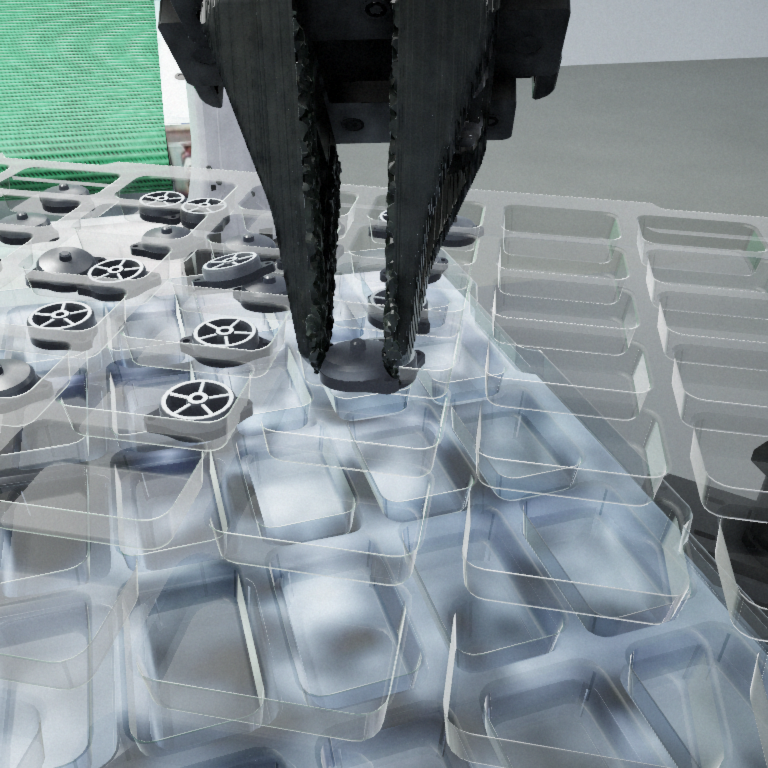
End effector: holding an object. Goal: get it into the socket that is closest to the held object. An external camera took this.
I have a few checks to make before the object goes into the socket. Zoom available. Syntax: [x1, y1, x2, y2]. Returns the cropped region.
[120, 200, 460, 540]
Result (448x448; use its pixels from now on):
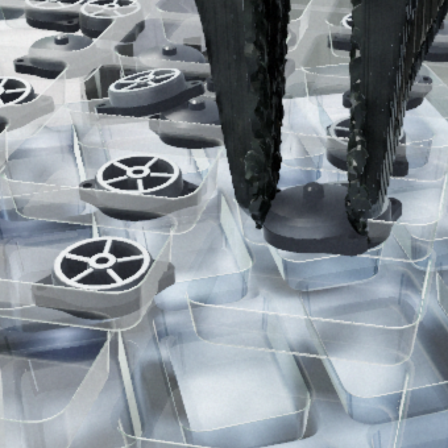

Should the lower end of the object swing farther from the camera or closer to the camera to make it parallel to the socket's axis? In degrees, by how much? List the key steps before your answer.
Lower end at [315, 230]
10 mm back along its center line: [312, 179]
If it were straight, that would be at [315, 182]
The difference has a component of 4.1 px farther from the camera
At about 2.8 px/mm, that's 4.1 / 2.8 = 1.5 mm
Its upper end leans asin(1.5 / 10) = 9° that way, so its lower end points closer to the camera
=> 9 deg farther

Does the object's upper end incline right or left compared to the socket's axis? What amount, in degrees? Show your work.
Lower end at [315, 230]
10 mm back along its center line: [312, 179]
If it were straight, that would be at [315, 182]
The difference has a component of 3.4 px left
At about 5.68 px/mm, that's 3.4 / 5.68 = 0.6 mm
Its upper end leans asin(0.6 / 10) = 3° that way, so its lower end points right
=> 3 deg left

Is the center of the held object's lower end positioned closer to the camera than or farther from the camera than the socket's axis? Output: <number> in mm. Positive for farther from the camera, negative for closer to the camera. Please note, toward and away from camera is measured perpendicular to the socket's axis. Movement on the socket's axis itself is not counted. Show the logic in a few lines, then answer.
Lower end at [315, 230], socket at [311, 270]
Gap along the axis ≈ 5.7 mm
Pushed straight in, it lands at [315, 257]
Its miss has a component of 13.5 px farther from the camera
Scale that way ≈ 3.08 px/mm
Offset = 13.5 / 3.08 = 4.4 mm
=> +4.4
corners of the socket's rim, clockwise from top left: [218, 220], [435, 243], [419, 329], [176, 299]
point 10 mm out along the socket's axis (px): [311, 223]
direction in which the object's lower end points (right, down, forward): [0.05, 0.91, 0.42]
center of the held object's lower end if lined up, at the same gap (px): [311, 244]
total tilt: 9 deg
